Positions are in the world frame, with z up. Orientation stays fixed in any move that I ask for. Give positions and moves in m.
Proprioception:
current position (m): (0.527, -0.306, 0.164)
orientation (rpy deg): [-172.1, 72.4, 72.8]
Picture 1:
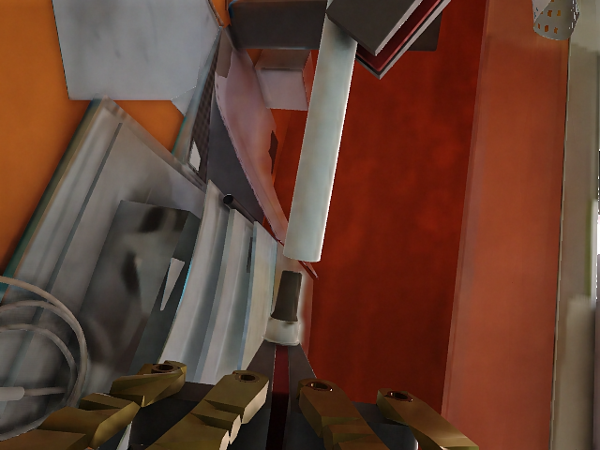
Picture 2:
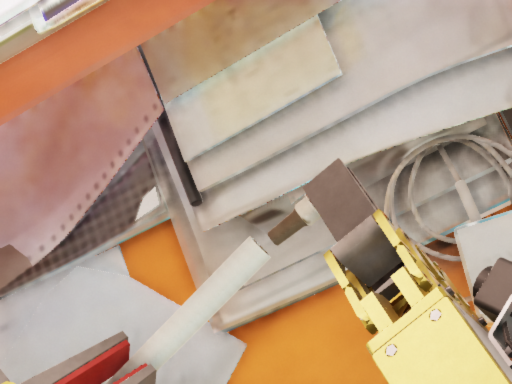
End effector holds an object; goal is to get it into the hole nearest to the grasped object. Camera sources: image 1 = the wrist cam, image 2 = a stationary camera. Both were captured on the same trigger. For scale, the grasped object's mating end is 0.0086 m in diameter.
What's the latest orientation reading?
[-172.1, 72.4, 72.8]

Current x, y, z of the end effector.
(0.527, -0.306, 0.164)
